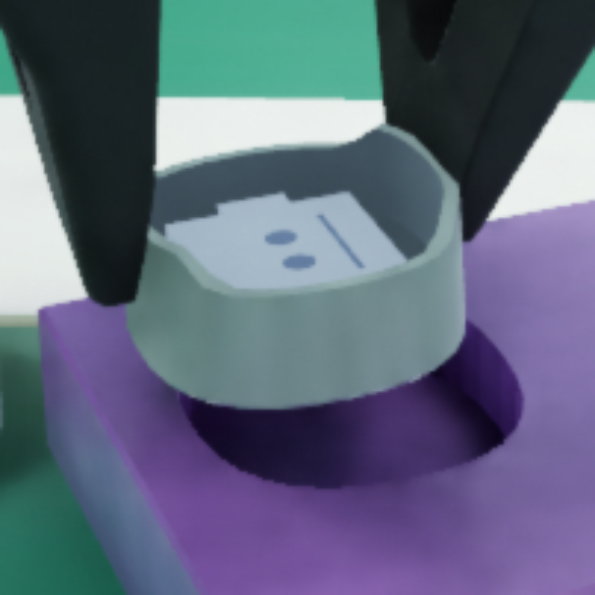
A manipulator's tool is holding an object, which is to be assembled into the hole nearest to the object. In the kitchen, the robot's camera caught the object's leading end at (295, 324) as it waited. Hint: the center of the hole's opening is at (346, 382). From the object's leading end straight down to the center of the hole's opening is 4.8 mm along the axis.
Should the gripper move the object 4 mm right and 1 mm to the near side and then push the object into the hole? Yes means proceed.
No. Swing the object's tail end 2° right and 3° to the near side, pivoting on its leading end. Then make that move, and push it straight in.
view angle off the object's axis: 64°
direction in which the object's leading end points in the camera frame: [0.01, 0.93, 0.36]
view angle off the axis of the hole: 59°
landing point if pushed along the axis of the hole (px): (296, 376)
